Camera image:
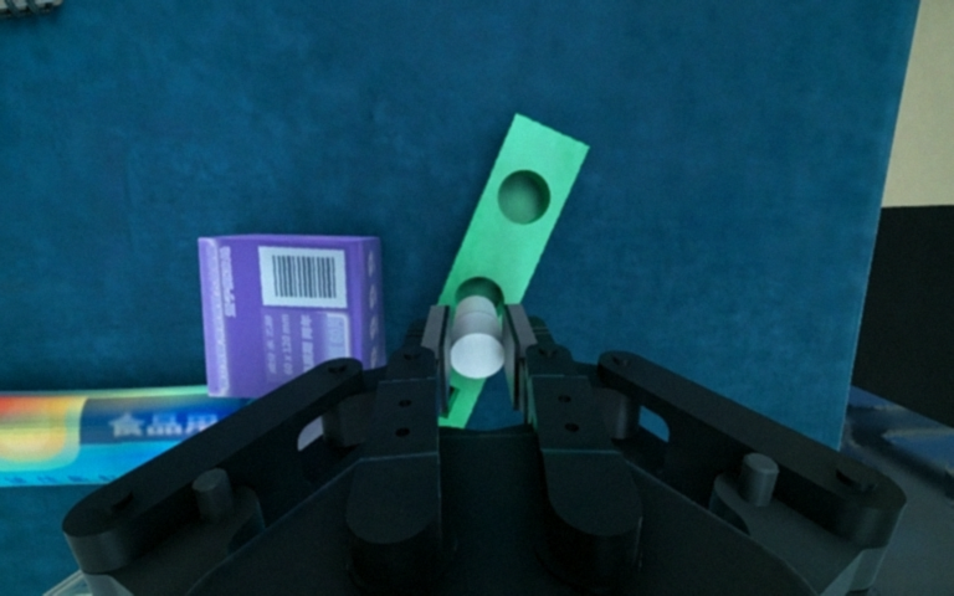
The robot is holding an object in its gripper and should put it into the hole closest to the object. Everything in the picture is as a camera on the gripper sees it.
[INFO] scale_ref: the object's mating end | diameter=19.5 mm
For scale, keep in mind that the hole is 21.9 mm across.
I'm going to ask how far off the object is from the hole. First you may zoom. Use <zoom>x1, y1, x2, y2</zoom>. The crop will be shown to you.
<zoom>400, 230, 550, 380</zoom>
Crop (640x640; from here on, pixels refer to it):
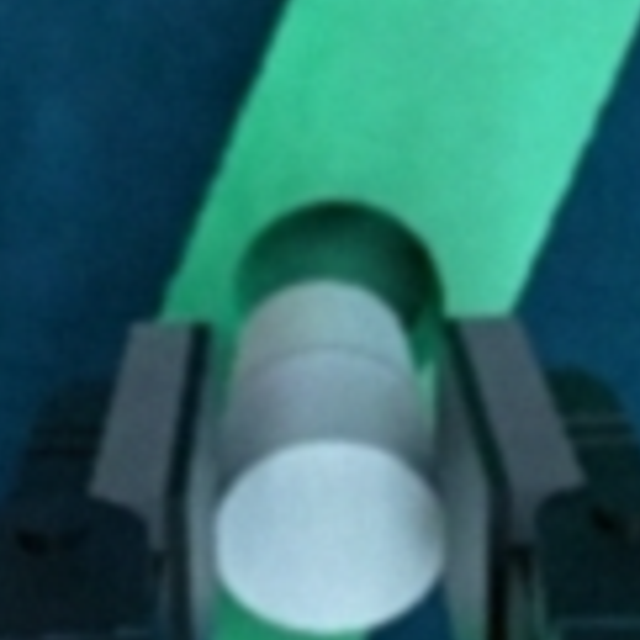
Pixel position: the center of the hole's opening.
(336, 307)
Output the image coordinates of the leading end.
(322, 352)
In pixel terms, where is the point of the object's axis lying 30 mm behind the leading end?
(330, 543)
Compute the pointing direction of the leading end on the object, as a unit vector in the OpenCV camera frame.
[-0.02, -0.51, 0.86]
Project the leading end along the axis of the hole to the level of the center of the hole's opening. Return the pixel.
(321, 342)
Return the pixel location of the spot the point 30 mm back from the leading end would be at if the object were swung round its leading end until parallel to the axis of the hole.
(329, 430)
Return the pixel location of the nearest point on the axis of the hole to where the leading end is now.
(338, 317)
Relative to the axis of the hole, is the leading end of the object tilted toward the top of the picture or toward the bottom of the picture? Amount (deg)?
Up, 20°
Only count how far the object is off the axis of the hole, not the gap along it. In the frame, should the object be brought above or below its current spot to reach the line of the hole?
Above
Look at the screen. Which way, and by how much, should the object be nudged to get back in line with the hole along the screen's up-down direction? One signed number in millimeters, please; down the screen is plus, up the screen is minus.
-4 mm
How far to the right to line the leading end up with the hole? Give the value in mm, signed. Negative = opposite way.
2
